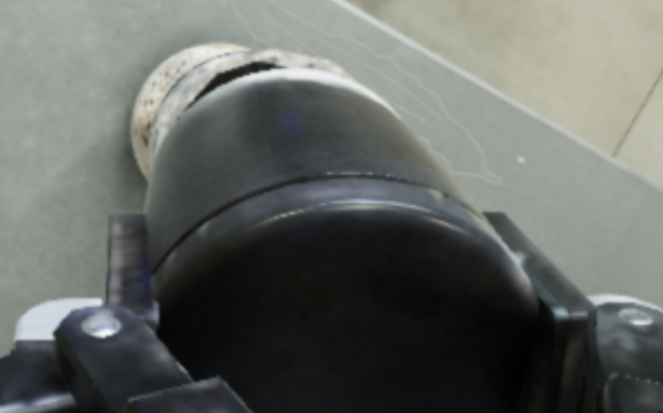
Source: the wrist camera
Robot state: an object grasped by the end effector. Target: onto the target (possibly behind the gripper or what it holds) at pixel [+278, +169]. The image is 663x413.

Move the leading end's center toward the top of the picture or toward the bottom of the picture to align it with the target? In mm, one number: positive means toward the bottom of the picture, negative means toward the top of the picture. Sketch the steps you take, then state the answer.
Leading end at (281, 186), target at (278, 169)
Gap along the axis ≈ 15.9 mm
Pushed straight on, it lands at (270, 177)
Its miss has a component of 8.3 px toward the bottom of the picture
Scale that way ≈ 4.87 px/mm
Offset = 8.3 / 4.87 = 1.7 mm
So: -1.7
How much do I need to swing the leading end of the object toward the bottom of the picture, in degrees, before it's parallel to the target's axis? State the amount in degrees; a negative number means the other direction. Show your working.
Leading end at (281, 186)
50 mm back along its center line: (332, 373)
If it were straight, that would be at (335, 228)
The difference has a component of 152.9 px toward the bottom of the picture
At about 7.1 px/mm, that's 152.9 / 7.1 = 21.5 mm
Its rear end leans asin(21.5 / 50) = 25° that way, so its leading end points toward the top of the picture
So: 25
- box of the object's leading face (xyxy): [149, 66, 415, 293]
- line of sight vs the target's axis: 10 degrees
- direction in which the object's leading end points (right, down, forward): [-0.02, -0.45, 0.89]
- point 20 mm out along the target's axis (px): (293, 179)
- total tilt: 26 degrees
